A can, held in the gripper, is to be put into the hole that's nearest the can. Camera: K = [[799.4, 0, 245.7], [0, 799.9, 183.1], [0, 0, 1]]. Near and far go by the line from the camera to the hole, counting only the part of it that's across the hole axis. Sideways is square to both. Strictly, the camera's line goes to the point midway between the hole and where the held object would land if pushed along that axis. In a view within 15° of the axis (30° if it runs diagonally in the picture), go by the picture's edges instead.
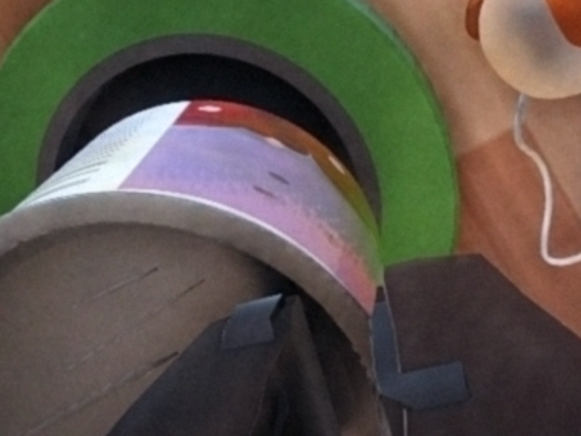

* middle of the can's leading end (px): (209, 269)
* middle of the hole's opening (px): (202, 211)
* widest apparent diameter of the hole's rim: 318 px
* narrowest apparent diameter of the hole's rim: 287 px
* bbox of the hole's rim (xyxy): [53, 53, 362, 351]
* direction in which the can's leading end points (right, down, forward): [0.11, -0.30, 0.95]
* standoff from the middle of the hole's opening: 21.5 mm
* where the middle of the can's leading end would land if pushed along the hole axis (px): (233, 225)

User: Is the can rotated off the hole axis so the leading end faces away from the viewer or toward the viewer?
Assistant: away

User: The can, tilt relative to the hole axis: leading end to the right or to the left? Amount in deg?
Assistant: left, 3.2°

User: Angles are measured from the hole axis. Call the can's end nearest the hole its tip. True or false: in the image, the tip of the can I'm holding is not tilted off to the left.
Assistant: False

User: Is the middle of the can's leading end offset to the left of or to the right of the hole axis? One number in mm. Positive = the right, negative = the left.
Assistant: 6.9

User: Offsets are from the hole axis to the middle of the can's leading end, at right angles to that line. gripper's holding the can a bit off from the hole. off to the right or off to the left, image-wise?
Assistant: to the right
